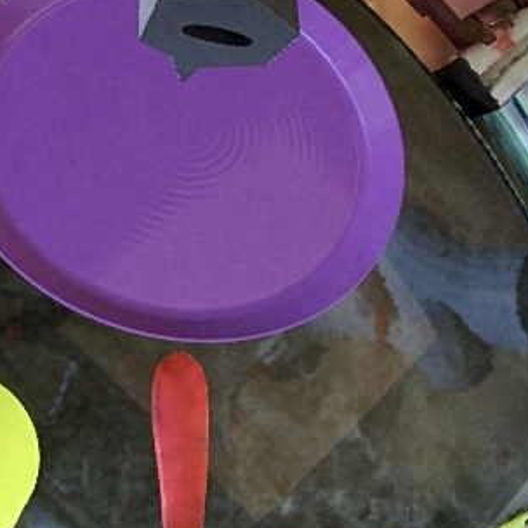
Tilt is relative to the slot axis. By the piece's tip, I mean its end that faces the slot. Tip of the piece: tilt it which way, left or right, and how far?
4° to the right
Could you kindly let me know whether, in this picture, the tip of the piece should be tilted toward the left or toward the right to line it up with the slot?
The tip should be tilted toward the right.
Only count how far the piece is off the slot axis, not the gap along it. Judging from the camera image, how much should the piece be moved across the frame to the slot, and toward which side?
10.0 mm toward the right
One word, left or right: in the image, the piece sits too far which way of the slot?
left
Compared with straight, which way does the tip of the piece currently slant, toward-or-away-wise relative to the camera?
Away from the camera
